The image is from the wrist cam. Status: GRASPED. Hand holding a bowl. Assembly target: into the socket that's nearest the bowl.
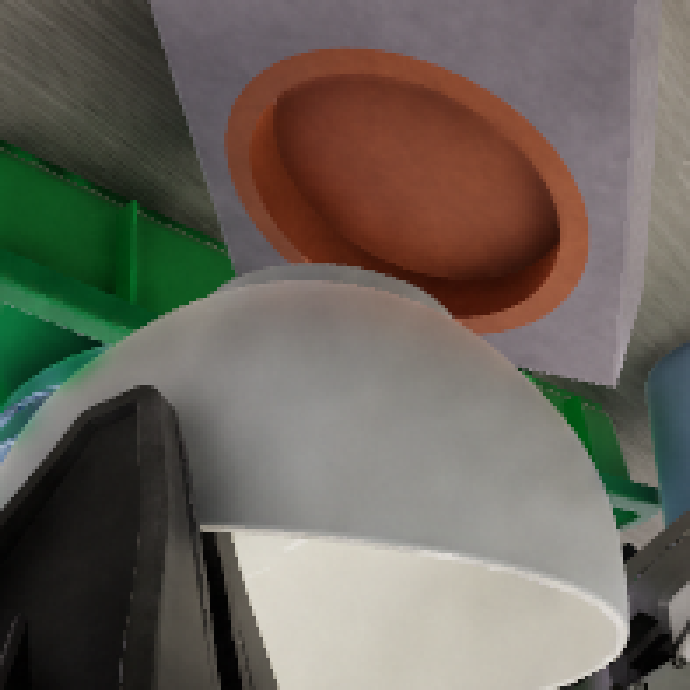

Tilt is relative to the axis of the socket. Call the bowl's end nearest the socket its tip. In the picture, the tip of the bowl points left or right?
left
